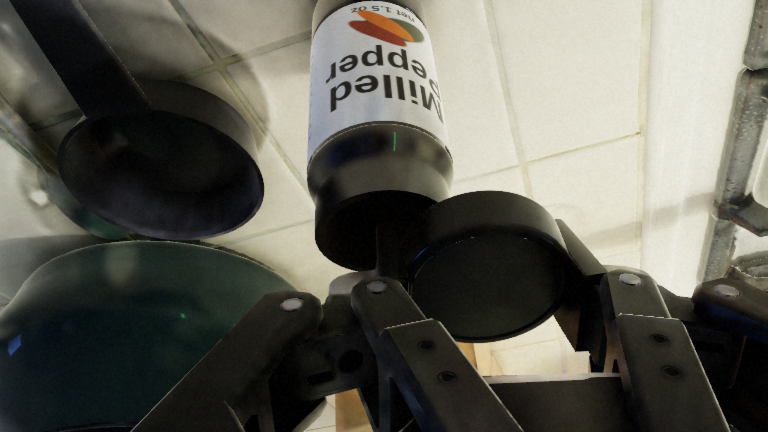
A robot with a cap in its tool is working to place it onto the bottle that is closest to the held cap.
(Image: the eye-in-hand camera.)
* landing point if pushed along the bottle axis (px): (473, 230)
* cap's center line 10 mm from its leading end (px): (484, 280)
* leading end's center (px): (478, 253)
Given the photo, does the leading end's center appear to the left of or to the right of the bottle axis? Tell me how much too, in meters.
0.025 m right
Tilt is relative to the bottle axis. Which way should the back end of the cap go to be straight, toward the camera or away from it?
Away from the camera, by 12.1°.
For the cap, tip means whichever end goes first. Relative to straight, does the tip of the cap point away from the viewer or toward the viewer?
away
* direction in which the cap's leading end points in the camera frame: [-0.03, -0.64, 0.77]
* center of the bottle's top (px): (384, 235)
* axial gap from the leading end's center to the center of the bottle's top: 0.008 m
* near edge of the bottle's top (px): (374, 190)
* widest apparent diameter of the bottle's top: 140 px
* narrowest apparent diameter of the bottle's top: 83 px
